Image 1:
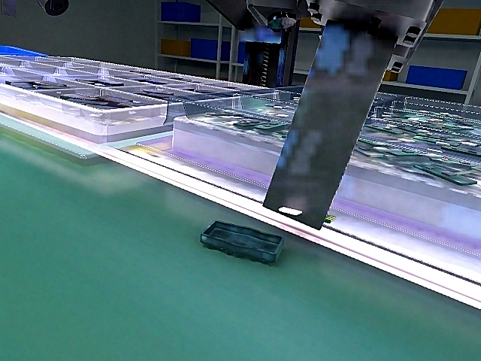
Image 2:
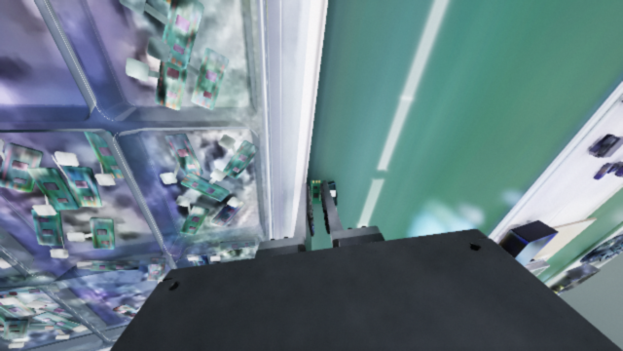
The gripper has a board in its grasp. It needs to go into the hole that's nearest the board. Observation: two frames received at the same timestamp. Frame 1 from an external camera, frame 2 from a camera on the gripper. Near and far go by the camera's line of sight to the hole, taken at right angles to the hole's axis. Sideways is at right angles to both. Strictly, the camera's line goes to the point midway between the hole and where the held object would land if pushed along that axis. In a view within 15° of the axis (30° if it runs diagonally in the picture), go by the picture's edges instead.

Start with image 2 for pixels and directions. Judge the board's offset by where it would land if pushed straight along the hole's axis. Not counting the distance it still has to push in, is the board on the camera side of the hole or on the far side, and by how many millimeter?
On the camera side, 23.4 mm.
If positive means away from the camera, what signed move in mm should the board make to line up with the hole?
+23.4 mm
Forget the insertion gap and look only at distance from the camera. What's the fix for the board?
Move it away from the camera.
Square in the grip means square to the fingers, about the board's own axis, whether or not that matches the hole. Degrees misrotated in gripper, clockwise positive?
+9.2°
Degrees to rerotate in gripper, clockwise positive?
-9.2°
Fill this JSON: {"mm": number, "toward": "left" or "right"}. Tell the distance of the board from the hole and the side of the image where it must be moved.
{"mm": 9.9, "toward": "right"}
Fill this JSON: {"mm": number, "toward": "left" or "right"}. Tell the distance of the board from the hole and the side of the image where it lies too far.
{"mm": 9.9, "toward": "left"}
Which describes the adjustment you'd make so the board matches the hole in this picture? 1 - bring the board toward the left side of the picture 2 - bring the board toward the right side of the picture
2
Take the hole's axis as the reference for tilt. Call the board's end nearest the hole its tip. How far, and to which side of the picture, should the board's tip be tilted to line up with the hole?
13.0° to the left
